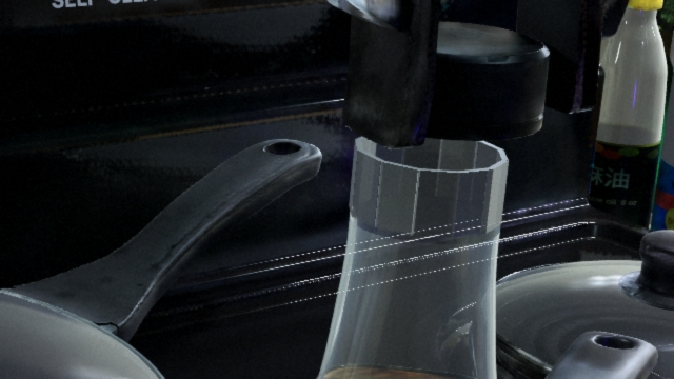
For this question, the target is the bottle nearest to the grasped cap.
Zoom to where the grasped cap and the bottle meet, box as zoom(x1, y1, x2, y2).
zoom(220, 0, 590, 370)
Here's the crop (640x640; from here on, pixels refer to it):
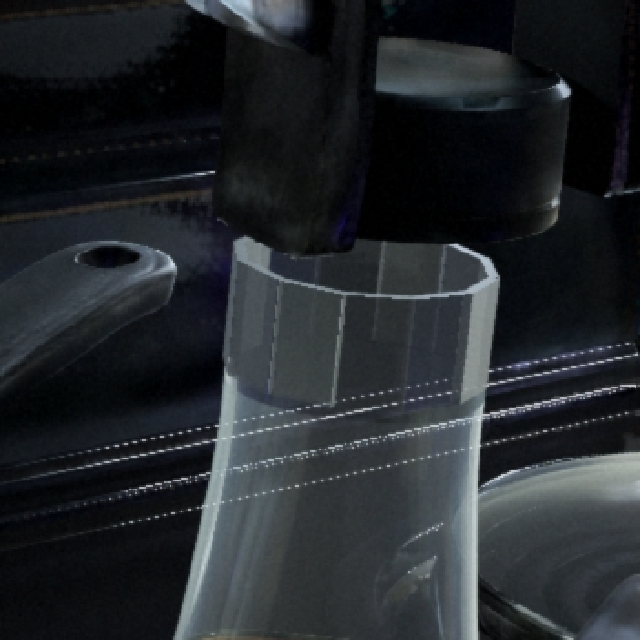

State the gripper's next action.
Shift the grasped cap 4 mm left and 3 mm toward the camera. Then push it straight on.

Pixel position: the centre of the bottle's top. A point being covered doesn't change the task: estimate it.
(366, 259)

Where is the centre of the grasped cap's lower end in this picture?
(399, 213)

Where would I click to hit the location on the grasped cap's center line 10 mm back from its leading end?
(406, 138)

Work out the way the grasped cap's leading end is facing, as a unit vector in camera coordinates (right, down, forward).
[-0.07, 0.95, 0.29]

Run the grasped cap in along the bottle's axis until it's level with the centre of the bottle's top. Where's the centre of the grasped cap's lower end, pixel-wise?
(395, 257)

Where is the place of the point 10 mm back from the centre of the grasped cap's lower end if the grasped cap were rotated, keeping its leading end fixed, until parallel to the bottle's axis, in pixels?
(407, 138)
